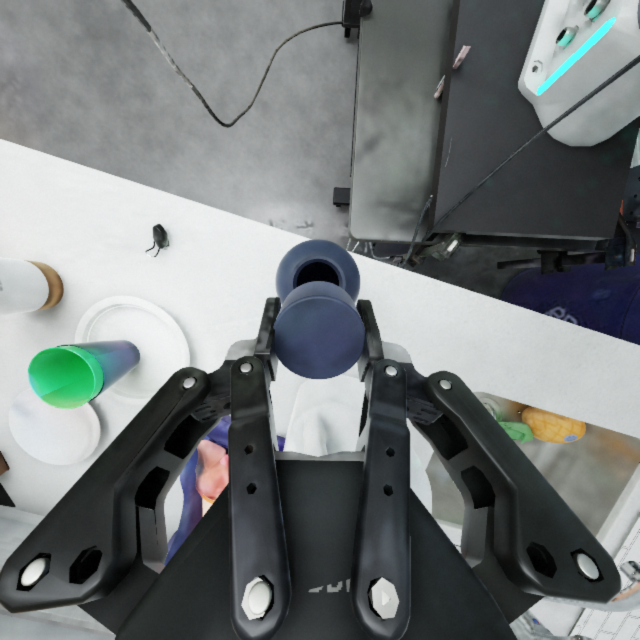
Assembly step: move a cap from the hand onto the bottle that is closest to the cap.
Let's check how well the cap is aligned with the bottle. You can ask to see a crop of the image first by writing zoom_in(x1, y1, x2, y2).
zoom_in(230, 210, 430, 410)
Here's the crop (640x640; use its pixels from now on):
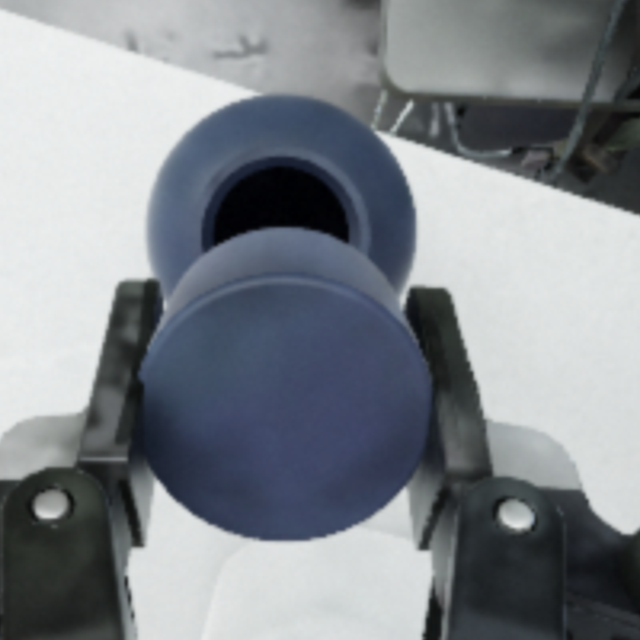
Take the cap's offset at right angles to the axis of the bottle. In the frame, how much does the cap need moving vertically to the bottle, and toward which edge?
18 mm, toward the top edge
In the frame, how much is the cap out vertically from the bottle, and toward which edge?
18 mm, toward the bottom edge
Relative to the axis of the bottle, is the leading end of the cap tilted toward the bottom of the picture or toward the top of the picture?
up
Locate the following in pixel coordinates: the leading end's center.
(283, 345)
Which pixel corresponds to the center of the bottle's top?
(280, 237)
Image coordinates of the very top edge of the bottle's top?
(280, 144)
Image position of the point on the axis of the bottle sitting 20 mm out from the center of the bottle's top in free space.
(280, 239)
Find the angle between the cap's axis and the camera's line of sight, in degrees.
22°
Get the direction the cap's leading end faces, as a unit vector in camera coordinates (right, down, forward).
[-0.01, -0.38, 0.92]
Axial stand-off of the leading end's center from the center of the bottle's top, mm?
Unclear when looking along the axis: roughly 13 to 29 mm. A look from the side would help.
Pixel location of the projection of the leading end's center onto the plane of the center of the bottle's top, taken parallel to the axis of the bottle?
(283, 326)
